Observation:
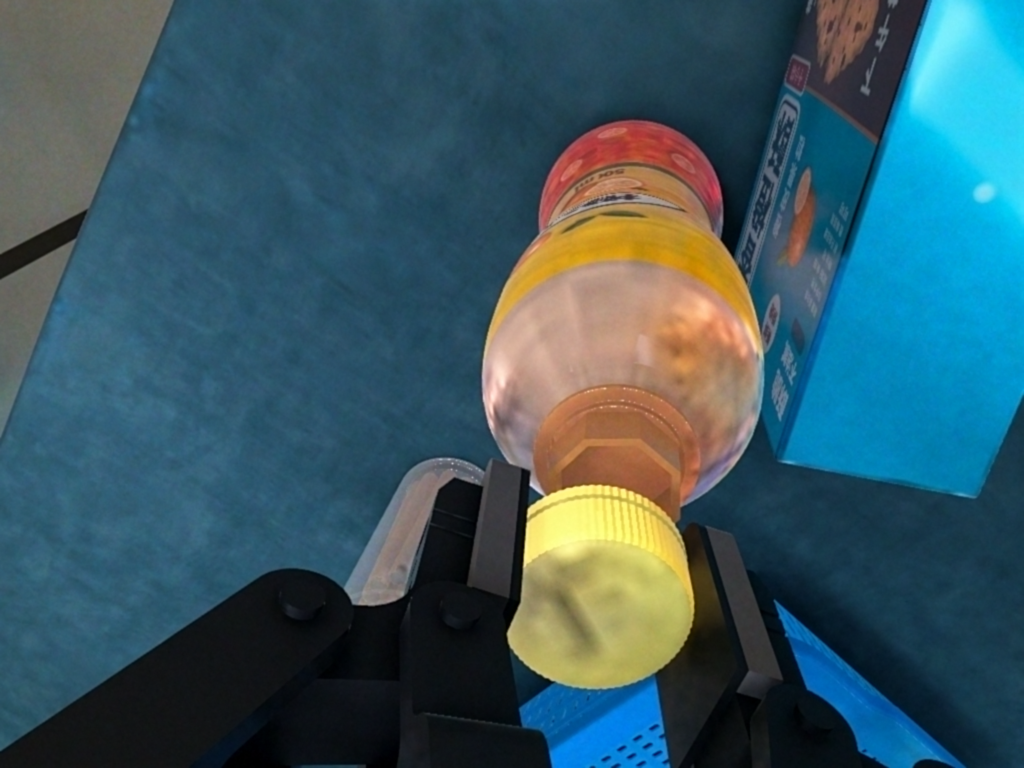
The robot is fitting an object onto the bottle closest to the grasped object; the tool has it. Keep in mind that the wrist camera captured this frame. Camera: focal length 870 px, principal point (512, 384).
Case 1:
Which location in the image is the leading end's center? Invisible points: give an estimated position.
(592, 563)
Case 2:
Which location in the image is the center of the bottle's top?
(614, 496)
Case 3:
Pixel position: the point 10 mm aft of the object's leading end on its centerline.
(596, 602)
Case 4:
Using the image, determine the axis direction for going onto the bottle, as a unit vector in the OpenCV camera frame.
[0.12, -0.43, 0.89]
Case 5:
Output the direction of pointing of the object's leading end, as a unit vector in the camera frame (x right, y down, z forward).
[0.03, -0.41, 0.91]
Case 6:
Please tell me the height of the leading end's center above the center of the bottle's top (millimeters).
15
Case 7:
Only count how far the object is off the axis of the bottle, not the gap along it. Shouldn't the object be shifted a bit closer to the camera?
Yes
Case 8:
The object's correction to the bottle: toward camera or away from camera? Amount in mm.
Toward camera, 3 mm.
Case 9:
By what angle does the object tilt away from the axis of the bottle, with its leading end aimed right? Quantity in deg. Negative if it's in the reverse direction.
-5
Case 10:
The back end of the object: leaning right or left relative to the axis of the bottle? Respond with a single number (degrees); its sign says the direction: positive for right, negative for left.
5
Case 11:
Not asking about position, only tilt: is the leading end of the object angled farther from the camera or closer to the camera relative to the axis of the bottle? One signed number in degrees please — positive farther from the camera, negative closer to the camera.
1
